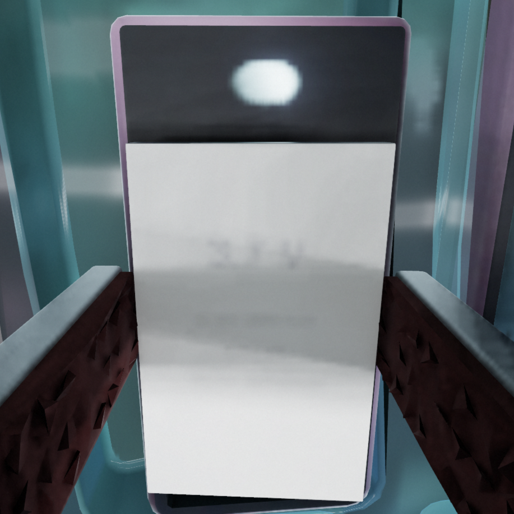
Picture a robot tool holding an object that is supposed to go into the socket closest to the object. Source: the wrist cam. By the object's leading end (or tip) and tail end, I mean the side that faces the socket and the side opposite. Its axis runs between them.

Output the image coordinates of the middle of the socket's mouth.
[263, 370]
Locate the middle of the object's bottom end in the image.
[255, 328]
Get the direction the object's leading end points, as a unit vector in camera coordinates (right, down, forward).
[0.05, -0.24, 0.97]
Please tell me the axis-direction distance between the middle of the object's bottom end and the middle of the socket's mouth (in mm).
6.8 mm
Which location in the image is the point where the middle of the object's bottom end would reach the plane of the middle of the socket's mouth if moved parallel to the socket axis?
[251, 311]
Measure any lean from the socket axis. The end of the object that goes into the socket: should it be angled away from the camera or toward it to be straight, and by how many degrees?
Toward the camera, 2.0°
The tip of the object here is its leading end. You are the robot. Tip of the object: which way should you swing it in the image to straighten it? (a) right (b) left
b
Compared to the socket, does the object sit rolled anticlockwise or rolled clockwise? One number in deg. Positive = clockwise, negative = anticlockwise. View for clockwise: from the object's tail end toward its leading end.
+0.4
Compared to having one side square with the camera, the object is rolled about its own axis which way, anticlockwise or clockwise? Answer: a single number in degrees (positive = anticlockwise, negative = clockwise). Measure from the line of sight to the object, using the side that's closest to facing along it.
-1.3
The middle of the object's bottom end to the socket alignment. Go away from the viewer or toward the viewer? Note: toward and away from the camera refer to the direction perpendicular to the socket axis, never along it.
away
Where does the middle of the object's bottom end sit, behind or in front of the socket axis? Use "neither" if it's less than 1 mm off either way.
in front
